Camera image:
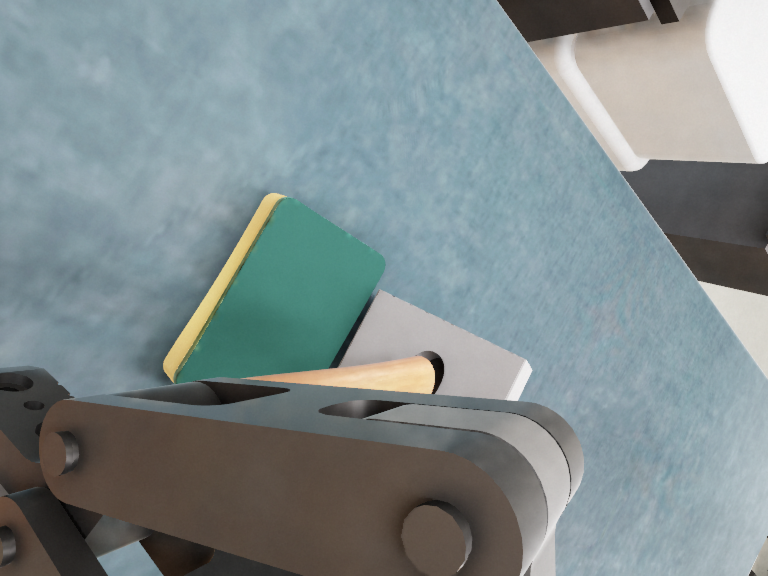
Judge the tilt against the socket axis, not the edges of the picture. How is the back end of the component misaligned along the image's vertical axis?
Tilted down

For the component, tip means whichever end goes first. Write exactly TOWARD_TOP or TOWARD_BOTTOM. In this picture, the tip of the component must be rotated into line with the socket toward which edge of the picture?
TOWARD_BOTTOM

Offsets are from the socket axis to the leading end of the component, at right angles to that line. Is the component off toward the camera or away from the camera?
toward the camera

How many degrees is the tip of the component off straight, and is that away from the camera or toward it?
7°, toward the camera

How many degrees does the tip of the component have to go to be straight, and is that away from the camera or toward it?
7°, away from the camera

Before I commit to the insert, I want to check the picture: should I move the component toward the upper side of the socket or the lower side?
Move it toward the upper side in the picture.
